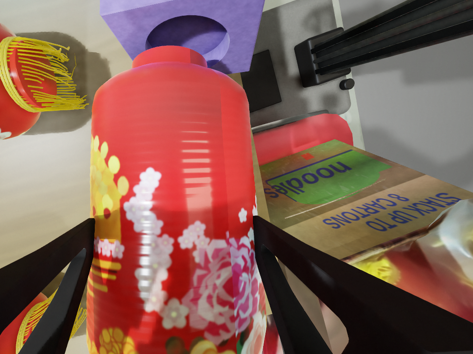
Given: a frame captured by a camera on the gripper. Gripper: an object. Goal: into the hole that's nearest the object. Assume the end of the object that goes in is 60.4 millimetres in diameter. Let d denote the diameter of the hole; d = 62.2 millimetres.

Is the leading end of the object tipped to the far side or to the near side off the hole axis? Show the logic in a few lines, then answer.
If it were straight, the object would be seen about 57° from end-on
It's seen about 60° from end-on
Its rear end leans 60 - 57 = 3° to the far side, so its leading end points to the near side
Answer: near side

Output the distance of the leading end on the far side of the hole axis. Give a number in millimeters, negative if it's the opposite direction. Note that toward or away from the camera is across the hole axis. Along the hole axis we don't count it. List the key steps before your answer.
Leading end at [170, 68], hole at [187, 49]
Gap along the axis ≈ 12.2 mm
Pushed straight in, it lands at [169, 54]
Its miss has a component of 3.1 px to the far side
Scale that way ≈ 0.87 px/mm
Offset = 3.1 / 0.87 = 3.6 mm
Answer: 3.6

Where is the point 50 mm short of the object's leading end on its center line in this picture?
[172, 133]

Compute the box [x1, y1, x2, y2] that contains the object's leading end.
[131, 44, 206, 85]

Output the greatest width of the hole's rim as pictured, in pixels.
85 px

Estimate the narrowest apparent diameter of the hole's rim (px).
57 px

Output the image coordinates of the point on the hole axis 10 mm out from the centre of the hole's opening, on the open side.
[188, 62]

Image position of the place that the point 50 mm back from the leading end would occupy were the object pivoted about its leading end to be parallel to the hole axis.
[172, 132]

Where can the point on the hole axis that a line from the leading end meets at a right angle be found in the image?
[188, 64]

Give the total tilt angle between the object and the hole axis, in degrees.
3°
